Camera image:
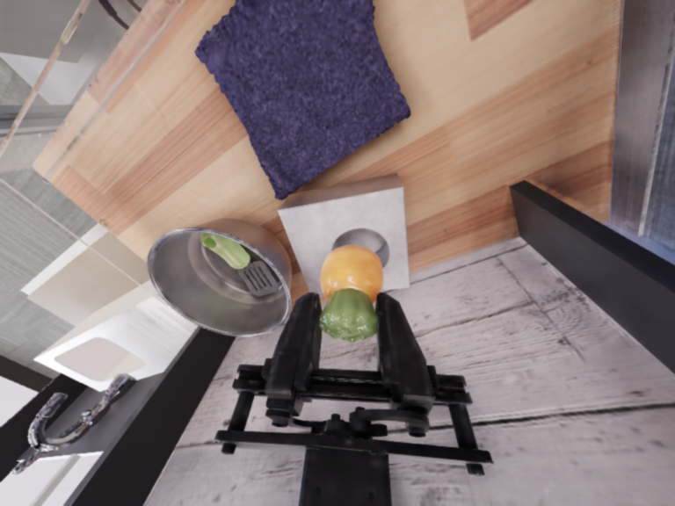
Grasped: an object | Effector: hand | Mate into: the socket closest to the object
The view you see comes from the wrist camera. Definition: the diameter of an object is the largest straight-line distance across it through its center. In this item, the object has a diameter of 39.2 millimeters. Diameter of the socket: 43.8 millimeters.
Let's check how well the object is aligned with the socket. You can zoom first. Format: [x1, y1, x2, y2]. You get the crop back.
[260, 190, 440, 370]
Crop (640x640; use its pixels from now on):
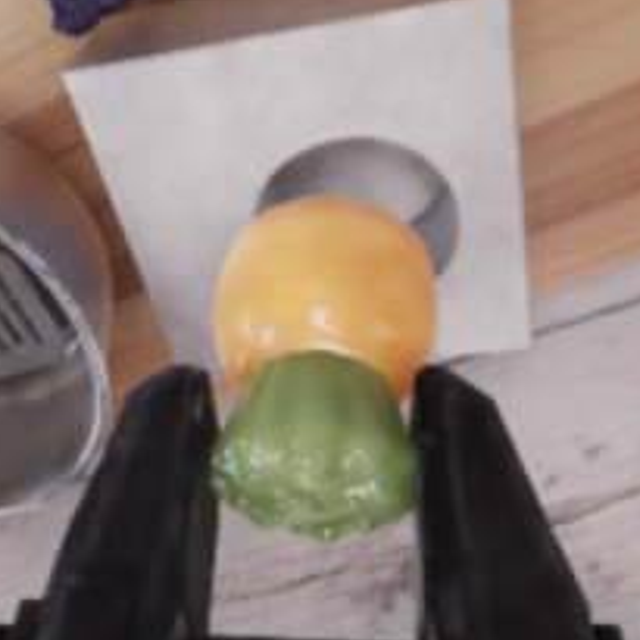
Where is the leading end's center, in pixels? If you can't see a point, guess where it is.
(329, 263)
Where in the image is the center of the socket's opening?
(354, 230)
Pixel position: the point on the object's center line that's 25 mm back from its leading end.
(322, 374)
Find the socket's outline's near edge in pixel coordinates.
(360, 136)
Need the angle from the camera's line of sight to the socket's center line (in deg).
34
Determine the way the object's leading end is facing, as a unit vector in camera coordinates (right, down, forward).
[0.09, -0.69, 0.72]
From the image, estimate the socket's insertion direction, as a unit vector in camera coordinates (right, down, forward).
[0.10, -0.56, 0.82]
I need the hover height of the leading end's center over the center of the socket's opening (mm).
20.4
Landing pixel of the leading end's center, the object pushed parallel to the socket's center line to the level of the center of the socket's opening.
(333, 205)
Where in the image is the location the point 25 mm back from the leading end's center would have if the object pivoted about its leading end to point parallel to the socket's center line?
(322, 357)
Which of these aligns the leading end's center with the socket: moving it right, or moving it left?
Right
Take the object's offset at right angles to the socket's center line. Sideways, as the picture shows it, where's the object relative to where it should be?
Too far left
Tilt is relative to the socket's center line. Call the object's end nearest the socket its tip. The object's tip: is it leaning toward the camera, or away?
toward
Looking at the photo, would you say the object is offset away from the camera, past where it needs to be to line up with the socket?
No
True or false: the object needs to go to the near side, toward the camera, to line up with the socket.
False
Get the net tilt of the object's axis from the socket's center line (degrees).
10
